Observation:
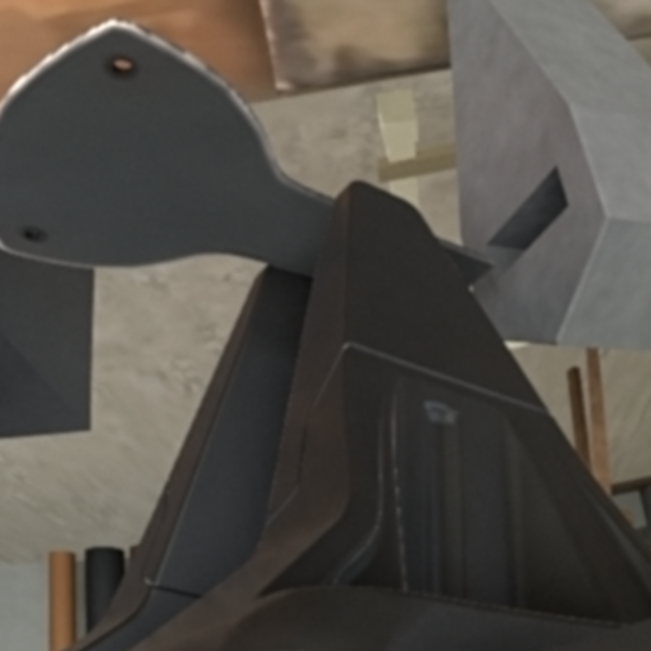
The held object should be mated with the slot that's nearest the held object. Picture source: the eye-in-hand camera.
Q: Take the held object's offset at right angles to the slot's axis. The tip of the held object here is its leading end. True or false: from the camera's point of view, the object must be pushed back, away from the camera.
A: False
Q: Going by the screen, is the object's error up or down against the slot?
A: The error is down on the screen.
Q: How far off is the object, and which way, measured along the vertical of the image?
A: 9.9 mm toward the bottom
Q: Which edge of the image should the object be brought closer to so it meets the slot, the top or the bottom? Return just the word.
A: top
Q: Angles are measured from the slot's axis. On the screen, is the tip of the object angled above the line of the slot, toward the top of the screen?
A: No
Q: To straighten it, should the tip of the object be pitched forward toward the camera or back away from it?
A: The tip should be pitched forward toward the camera.
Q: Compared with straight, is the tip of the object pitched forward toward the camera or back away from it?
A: The tip is pitched back away from the camera.
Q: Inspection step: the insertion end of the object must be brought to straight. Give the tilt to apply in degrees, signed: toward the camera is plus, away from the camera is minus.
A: 4°
